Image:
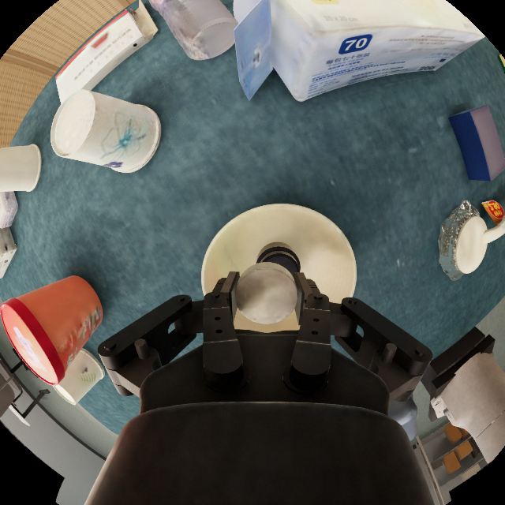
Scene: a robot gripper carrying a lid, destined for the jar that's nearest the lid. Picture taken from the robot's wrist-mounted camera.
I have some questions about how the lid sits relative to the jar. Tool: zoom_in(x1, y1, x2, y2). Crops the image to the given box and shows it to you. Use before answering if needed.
zoom_in(210, 210, 340, 340)
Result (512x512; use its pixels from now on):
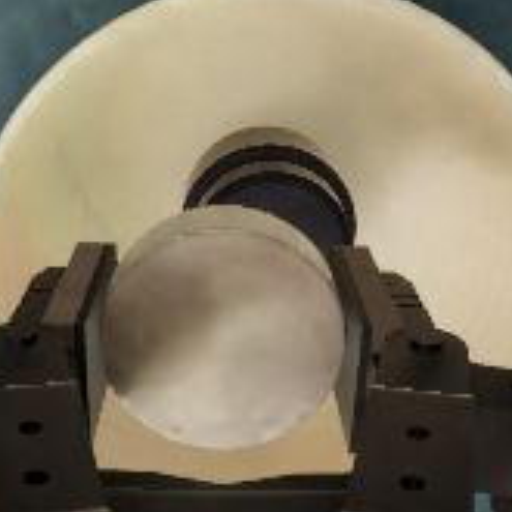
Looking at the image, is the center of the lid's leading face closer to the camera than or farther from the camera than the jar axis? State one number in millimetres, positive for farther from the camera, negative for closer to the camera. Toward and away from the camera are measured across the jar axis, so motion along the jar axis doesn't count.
-3.5
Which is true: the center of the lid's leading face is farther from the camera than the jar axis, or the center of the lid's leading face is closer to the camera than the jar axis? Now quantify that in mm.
closer, 3.5 mm
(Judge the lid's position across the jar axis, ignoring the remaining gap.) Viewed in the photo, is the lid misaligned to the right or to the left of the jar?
Left
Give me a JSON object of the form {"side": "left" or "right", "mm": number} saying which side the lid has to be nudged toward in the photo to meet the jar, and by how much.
{"side": "right", "mm": 10.3}
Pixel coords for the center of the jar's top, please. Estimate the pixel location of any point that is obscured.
(272, 252)
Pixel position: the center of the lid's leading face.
(222, 314)
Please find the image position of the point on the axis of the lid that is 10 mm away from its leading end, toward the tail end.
(222, 340)
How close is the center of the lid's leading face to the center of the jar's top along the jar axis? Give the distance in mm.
34.2 mm
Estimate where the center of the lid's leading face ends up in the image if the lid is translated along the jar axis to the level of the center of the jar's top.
(221, 241)
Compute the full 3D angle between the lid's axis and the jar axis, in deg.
1°
